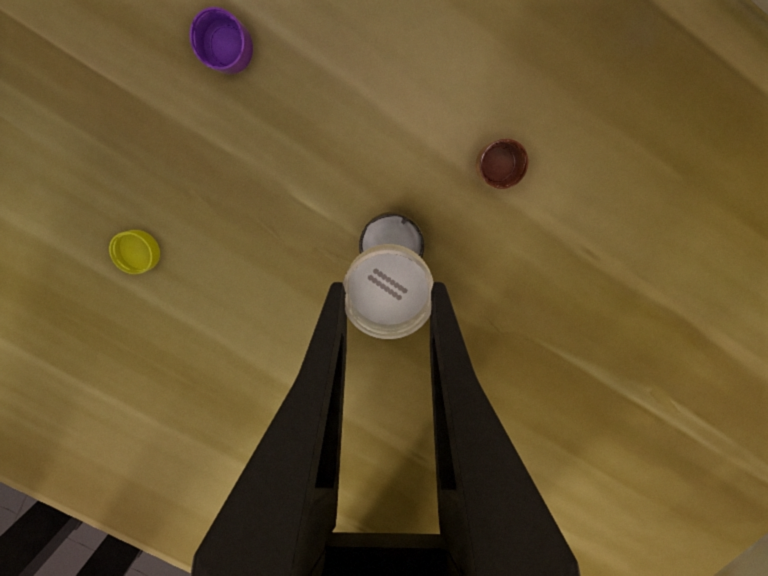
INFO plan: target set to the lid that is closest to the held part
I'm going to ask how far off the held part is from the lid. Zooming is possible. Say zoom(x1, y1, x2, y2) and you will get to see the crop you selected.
zoom(240, 100, 510, 370)
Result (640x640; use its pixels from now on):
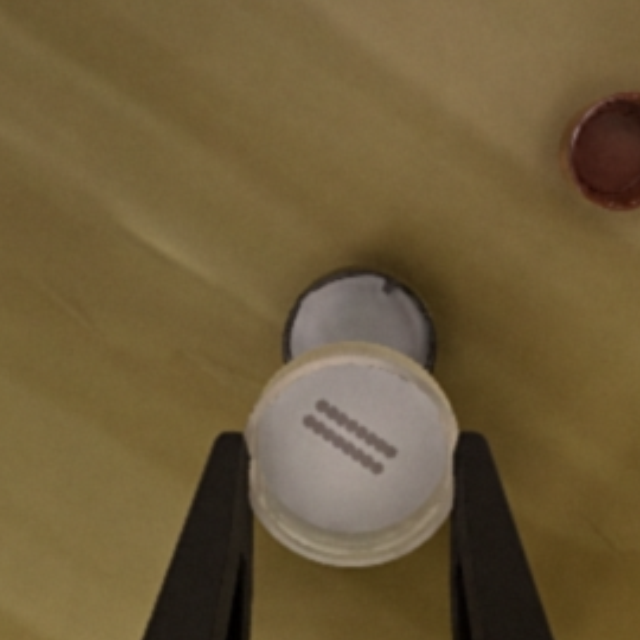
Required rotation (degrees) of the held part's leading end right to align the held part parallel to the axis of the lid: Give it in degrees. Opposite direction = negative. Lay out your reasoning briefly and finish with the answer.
Leading end at [352, 441]
10 mm back along its center line: [351, 462]
If it were straight, that would be at [350, 462]
The difference has a component of 0.4 px right
At about 7.34 px/mm, that's 0.4 / 7.34 = 0.1 mm
Its rear end leans asin(0.1 / 10) = 1° that way, so its leading end points left
=> 1
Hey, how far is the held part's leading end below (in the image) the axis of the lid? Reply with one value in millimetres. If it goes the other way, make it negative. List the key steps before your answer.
Leading end at [352, 441], lid at [359, 348]
Gap along the axis ≈ 131.0 mm
Pushed straight in, it lands at [364, 300]
Its miss has a component of 47.8 px toward the top of the picture
Scale that way ≈ 3.59 px/mm
Offset = 47.8 / 3.59 = 13.3 mm
=> -13.3
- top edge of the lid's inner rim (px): [359, 273]
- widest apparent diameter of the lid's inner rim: 147 px
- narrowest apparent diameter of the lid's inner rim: 144 px
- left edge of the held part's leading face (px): [249, 440]
